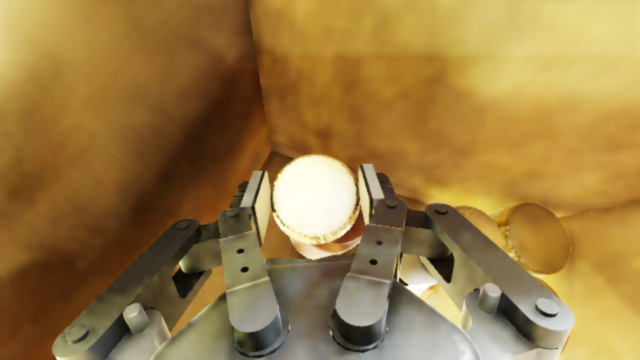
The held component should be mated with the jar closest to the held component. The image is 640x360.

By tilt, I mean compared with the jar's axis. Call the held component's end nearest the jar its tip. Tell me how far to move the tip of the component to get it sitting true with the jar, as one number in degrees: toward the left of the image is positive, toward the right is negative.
14°
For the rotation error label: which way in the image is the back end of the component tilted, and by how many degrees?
Left, 14°
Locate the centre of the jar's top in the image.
(341, 205)
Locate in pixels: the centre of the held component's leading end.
(315, 199)
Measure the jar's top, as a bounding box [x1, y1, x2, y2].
[307, 172, 375, 240]
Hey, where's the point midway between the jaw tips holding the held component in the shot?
(314, 186)
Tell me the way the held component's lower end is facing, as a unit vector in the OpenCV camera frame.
[0.04, 0.35, 0.93]
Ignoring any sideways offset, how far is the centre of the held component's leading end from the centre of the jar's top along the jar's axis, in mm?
8 mm
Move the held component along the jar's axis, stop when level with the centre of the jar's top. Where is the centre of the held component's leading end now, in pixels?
(313, 203)
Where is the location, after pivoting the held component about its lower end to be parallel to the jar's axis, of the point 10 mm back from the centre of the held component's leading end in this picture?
(319, 194)
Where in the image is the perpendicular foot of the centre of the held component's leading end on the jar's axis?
(345, 201)
